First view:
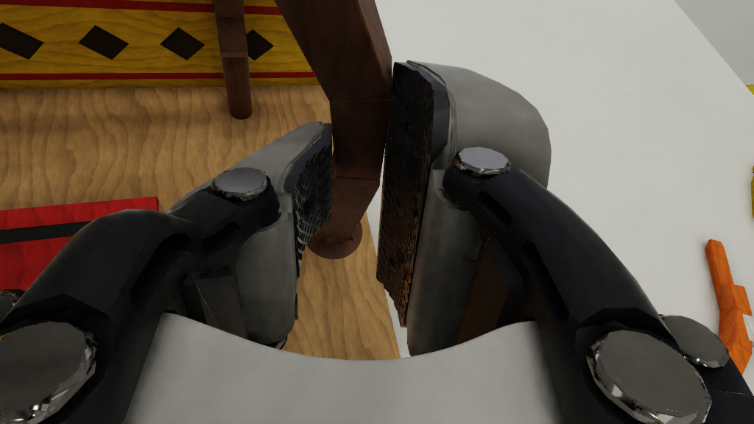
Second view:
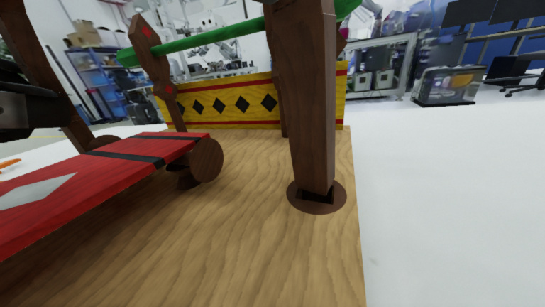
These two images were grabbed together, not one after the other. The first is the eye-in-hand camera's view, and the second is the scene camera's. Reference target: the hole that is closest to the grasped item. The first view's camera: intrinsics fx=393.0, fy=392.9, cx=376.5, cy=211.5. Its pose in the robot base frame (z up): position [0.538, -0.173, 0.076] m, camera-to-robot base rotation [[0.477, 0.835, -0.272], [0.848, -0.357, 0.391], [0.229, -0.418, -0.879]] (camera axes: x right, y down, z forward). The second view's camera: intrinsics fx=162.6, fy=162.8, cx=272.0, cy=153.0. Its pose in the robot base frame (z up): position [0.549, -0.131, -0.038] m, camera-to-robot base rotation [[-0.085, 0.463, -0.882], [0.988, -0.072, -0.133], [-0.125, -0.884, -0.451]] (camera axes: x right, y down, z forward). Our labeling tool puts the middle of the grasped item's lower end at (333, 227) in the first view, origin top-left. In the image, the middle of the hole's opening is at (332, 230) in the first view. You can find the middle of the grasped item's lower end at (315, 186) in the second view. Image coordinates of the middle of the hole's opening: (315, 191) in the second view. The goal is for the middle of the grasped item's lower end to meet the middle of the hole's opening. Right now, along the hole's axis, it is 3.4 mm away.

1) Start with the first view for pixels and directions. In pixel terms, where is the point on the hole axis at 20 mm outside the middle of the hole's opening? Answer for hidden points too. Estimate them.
(338, 212)
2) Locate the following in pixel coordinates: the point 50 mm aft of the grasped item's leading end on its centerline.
(350, 183)
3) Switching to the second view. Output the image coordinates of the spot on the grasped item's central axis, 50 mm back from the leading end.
(306, 69)
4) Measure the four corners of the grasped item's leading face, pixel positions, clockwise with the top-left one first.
(306, 176), (332, 183), (326, 197), (298, 189)
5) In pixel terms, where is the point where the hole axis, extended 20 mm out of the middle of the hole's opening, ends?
(314, 155)
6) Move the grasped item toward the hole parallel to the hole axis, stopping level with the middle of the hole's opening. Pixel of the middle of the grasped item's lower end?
(315, 191)
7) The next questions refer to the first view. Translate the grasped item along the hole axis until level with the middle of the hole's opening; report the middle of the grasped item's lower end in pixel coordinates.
(332, 230)
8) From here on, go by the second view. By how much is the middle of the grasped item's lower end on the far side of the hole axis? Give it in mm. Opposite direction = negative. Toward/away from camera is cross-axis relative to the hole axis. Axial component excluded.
0.0
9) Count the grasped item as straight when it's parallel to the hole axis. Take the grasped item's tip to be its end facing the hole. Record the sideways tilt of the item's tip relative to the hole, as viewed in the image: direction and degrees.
Right, 3°
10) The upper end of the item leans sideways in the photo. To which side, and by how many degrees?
Left, 3°
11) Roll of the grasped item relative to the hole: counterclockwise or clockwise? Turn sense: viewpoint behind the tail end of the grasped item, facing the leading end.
clockwise
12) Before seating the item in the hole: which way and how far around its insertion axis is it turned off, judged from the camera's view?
clockwise 12°
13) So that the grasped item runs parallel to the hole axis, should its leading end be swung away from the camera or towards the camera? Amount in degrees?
towards, 5°
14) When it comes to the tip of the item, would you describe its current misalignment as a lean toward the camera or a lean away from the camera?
Away
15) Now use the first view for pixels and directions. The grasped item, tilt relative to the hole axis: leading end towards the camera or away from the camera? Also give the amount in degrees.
away, 5°
